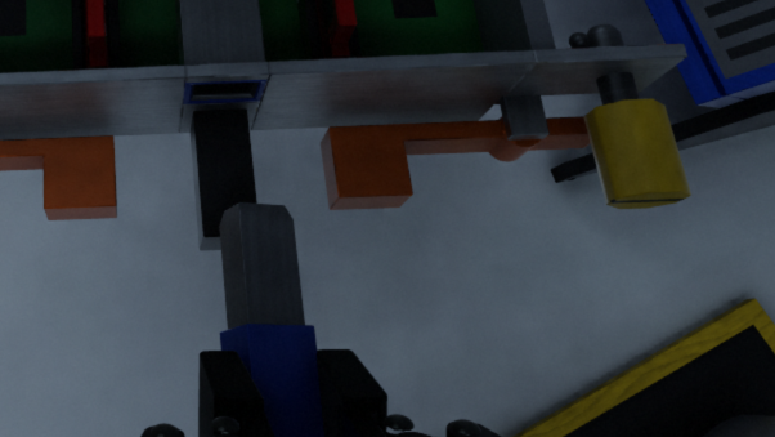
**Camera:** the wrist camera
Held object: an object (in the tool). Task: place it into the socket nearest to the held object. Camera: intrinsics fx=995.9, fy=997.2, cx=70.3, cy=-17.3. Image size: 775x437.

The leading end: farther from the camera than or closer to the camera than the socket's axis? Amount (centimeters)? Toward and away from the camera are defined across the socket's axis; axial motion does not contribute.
closer, 0.2 cm
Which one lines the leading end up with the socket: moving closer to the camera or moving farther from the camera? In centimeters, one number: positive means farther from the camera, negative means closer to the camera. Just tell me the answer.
+0.2
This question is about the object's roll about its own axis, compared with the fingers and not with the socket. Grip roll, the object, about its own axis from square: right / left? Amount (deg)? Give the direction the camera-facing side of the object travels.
right, 16°
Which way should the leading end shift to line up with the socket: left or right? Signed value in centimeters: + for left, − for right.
+0.4
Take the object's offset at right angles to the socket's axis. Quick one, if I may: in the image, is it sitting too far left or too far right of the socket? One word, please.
right
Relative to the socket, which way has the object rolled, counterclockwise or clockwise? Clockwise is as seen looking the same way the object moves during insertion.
clockwise
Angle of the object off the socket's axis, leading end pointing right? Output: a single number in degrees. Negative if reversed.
0
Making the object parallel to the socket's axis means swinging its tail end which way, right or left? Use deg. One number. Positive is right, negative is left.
0
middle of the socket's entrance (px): [224, 92]
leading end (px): [254, 207]
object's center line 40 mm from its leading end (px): [275, 426]
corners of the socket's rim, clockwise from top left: [194, 85], [258, 83], [252, 99], [192, 101]
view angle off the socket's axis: 71°
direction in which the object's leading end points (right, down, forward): [-0.01, -0.90, 0.45]
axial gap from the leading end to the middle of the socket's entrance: 2.5 cm
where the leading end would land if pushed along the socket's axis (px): [242, 88]
